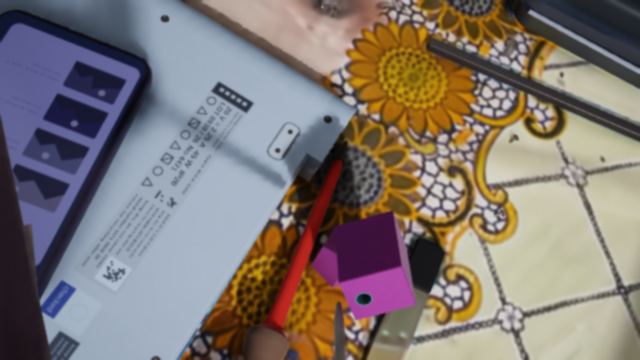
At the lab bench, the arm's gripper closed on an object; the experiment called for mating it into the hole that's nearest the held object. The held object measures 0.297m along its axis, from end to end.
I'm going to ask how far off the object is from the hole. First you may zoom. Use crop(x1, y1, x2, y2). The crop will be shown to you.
crop(280, 260, 380, 360)
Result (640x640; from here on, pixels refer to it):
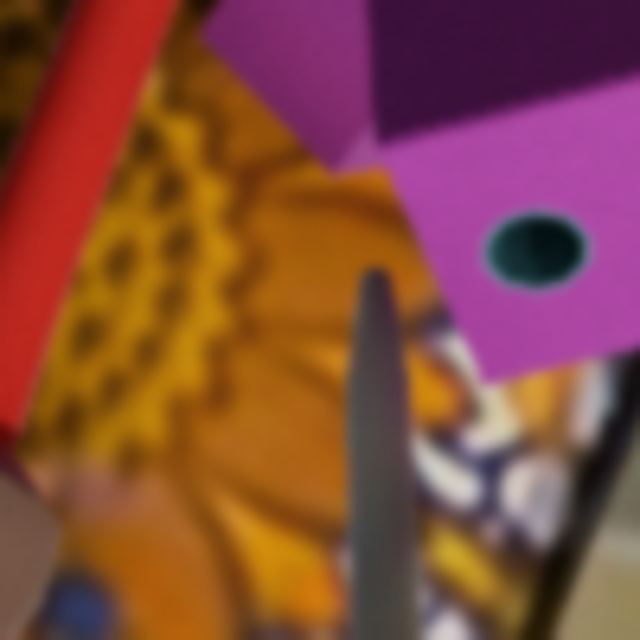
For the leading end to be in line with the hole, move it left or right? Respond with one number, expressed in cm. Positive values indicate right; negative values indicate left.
0.98
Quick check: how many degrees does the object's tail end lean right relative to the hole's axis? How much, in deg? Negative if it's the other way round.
-1
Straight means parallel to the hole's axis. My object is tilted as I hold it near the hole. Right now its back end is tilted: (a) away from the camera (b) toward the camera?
b
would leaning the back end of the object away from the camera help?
yes
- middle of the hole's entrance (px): (536, 250)
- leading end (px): (375, 270)
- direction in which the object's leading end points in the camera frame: [0.00, -0.42, 0.91]
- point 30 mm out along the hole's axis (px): (573, 634)
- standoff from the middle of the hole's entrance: 0.10 cm
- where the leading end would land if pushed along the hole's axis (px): (374, 259)
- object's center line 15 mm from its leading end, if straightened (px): (385, 455)
